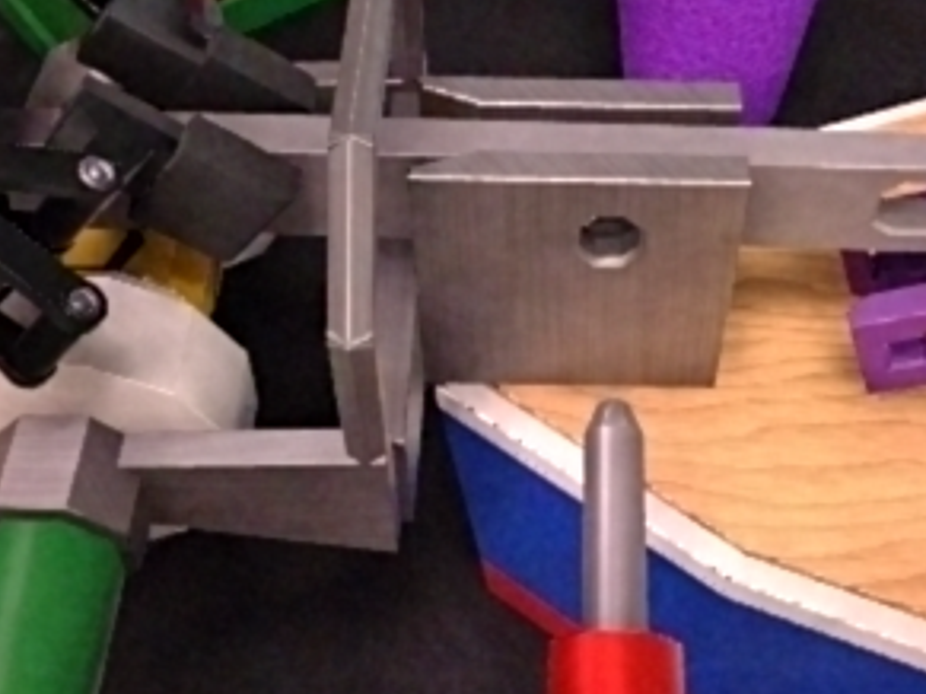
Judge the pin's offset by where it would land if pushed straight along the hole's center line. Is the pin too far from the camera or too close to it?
Too close to the camera, by 3.0 mm.
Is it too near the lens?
Yes
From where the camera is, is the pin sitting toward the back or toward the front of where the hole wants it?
front
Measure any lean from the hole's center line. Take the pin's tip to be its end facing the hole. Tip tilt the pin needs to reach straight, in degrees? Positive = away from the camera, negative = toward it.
+9°
